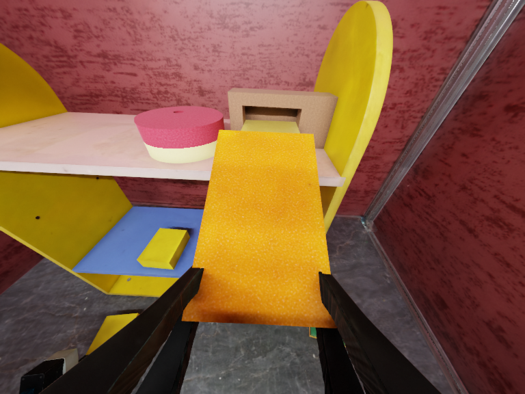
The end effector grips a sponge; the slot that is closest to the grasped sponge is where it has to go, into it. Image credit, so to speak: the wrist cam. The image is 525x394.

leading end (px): [265, 141]
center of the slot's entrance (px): [271, 117]
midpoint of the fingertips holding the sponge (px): [261, 268]
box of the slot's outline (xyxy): [242, 105, 301, 128]
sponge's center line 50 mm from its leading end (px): [263, 199]
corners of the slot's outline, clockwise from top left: [242, 105], [301, 108], [298, 128], [243, 125]
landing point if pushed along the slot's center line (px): [266, 115]
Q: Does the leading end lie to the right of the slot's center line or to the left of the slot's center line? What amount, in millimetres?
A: left, 6 mm
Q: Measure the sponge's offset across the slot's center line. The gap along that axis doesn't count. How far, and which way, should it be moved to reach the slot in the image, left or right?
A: 6 mm right
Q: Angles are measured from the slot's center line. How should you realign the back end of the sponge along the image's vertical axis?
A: Tilt it up
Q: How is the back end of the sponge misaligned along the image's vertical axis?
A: Tilted down
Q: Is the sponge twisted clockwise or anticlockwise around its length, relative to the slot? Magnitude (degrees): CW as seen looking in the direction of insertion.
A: anticlockwise, 0.7 degrees
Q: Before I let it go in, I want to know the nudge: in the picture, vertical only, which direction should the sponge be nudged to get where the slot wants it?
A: Down
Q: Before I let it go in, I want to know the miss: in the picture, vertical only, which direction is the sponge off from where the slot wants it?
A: Up
